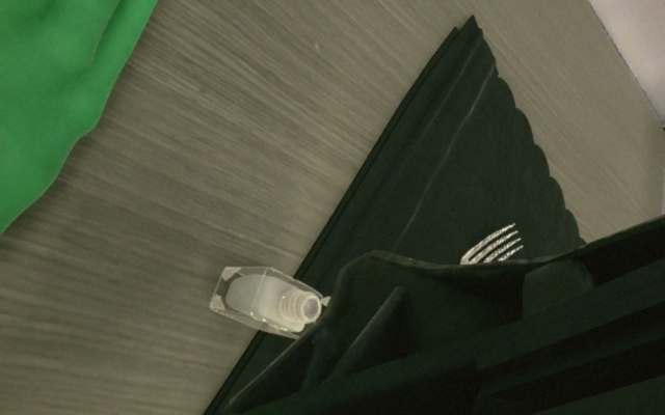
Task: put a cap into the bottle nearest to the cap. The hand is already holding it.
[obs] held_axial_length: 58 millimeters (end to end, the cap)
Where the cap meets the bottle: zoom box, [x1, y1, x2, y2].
[270, 240, 380, 350]
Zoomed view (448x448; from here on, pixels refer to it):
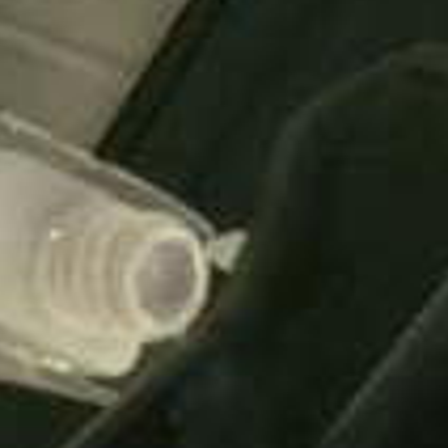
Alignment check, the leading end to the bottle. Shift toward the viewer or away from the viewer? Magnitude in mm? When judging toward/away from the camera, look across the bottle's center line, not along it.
toward, 4 mm
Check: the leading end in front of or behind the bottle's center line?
behind
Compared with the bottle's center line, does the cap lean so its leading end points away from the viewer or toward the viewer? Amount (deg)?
Hard to tell from this view: probably between 15° toward and 18° away. A closer look or another angle would help.
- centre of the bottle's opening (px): [168, 279]
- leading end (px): [216, 249]
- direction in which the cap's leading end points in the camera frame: [-0.55, 0.09, 0.83]
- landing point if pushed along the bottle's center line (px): [205, 248]
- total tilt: 10°
